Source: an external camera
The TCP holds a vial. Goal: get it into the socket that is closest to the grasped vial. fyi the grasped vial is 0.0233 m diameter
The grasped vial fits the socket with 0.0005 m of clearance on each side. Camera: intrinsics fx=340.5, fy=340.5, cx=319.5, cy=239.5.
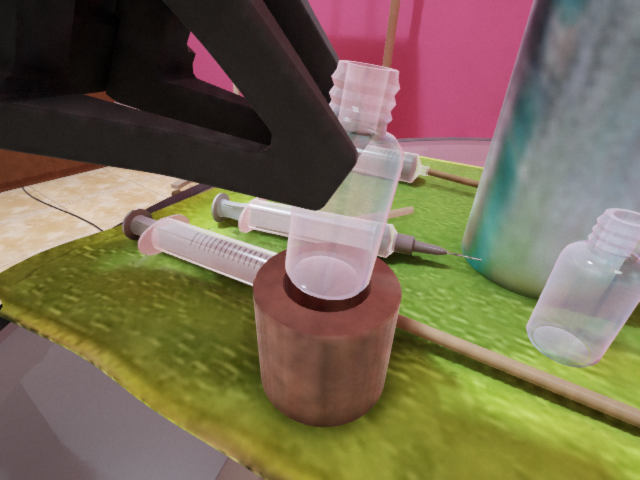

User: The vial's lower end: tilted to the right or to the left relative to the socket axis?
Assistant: Left
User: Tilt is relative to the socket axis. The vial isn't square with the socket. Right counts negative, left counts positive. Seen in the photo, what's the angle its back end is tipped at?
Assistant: -7.0°
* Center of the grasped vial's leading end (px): (326, 274)
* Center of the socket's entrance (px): (327, 281)
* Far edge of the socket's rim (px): (328, 256)
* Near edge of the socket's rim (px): (325, 312)
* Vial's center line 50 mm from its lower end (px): (366, 76)
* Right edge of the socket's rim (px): (371, 283)
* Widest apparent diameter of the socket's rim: 89 px
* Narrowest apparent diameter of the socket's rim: 56 px
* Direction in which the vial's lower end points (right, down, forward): [-0.15, 0.84, 0.52]
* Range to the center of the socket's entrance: 9.5 cm
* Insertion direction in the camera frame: [-0.03, 0.85, 0.52]
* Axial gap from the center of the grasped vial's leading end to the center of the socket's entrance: 0.2 cm
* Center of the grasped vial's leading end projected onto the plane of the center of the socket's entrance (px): (326, 279)
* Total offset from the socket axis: 0.1 cm
